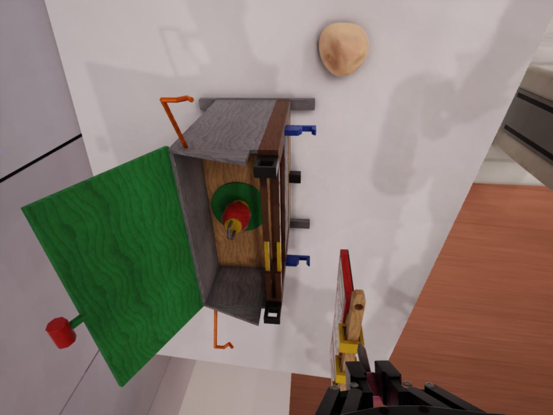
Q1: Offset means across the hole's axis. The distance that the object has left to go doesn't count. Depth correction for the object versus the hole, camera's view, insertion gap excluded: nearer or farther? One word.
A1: farther
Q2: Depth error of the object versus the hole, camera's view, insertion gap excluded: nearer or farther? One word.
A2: nearer
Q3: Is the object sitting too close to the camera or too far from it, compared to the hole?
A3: Too close
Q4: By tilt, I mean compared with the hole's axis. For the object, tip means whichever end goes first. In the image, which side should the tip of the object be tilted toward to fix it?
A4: Right
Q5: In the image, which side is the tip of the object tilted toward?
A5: Left
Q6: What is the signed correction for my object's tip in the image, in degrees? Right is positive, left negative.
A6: 5°
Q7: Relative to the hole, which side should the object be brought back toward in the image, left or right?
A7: Right
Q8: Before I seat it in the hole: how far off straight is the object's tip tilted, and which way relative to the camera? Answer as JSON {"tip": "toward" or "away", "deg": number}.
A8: {"tip": "toward", "deg": 9}
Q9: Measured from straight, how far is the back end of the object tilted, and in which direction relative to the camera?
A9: 9°, away from the camera
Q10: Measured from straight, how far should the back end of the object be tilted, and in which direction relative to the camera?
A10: 9°, toward the camera
